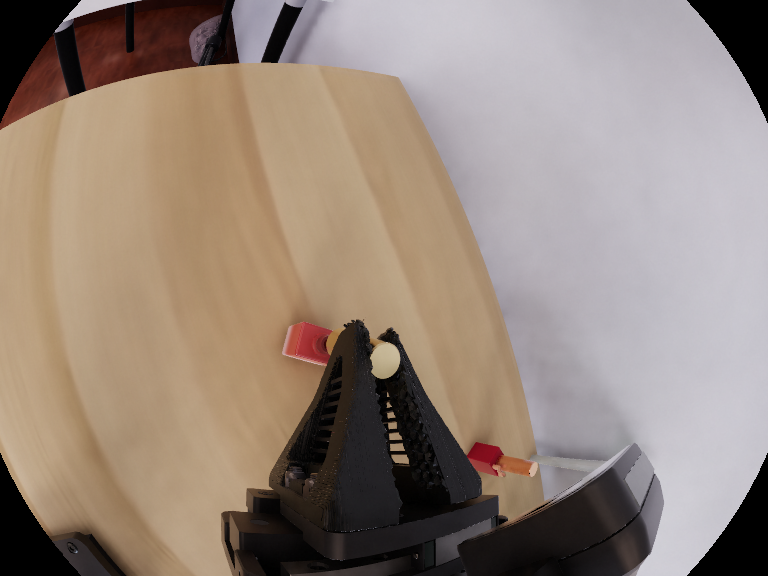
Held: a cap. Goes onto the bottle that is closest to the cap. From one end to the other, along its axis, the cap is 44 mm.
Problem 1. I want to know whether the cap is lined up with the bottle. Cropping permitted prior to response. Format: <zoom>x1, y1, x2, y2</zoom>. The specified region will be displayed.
<zoom>290, 320, 390, 420</zoom>
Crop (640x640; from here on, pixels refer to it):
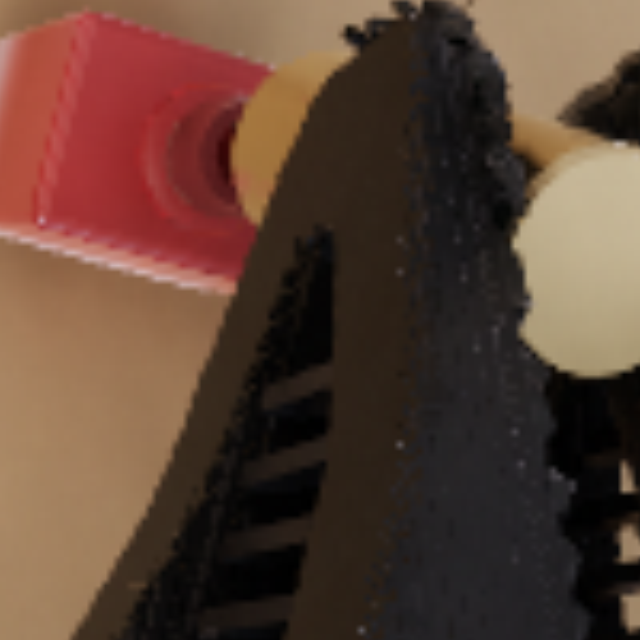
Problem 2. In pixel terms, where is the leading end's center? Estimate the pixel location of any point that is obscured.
x=331, y=154
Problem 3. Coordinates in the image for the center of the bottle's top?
x=251, y=157
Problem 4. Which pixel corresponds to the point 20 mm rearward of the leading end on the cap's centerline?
x=438, y=198
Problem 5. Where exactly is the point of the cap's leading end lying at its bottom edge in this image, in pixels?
x=332, y=256
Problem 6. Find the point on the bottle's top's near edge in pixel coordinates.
x=197, y=160
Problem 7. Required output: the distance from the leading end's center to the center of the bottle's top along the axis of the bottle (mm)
18.7
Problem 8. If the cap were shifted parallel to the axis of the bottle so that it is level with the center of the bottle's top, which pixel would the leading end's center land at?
x=248, y=160
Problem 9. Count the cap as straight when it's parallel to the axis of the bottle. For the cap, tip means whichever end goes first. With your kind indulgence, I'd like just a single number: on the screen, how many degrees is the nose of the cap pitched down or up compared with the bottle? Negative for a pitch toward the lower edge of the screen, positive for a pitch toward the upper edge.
+11°
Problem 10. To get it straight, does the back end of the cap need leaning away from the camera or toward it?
Away from the camera
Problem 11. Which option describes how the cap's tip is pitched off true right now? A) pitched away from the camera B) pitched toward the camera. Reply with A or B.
A
